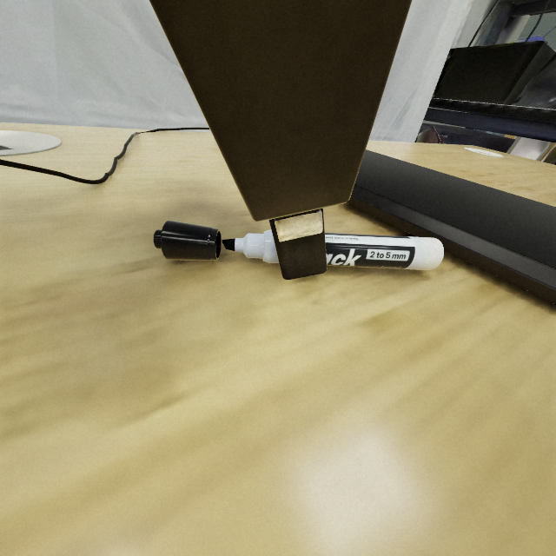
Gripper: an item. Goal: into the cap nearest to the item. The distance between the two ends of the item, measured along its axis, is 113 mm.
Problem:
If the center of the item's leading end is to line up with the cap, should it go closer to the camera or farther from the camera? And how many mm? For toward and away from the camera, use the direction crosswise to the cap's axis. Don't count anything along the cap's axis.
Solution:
Unclear from this view: somewhere between 8.0 mm closer and 3.0 mm farther. I'd look again from closer, or from another side.
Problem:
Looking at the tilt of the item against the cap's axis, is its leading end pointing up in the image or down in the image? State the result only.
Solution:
down
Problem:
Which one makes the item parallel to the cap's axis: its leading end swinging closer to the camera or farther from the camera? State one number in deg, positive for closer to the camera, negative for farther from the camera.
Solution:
-2
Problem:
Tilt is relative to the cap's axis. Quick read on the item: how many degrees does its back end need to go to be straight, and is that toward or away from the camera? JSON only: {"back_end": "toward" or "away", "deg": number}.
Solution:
{"back_end": "toward", "deg": 2}
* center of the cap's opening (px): (218, 244)
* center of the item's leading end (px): (221, 242)
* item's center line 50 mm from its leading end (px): (319, 247)
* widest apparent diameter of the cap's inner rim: 27 px
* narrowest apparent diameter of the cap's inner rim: 5 px
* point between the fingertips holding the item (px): (300, 258)
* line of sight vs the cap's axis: 79°
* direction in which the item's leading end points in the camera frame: [-0.99, -0.03, -0.12]
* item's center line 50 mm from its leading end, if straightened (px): (320, 252)
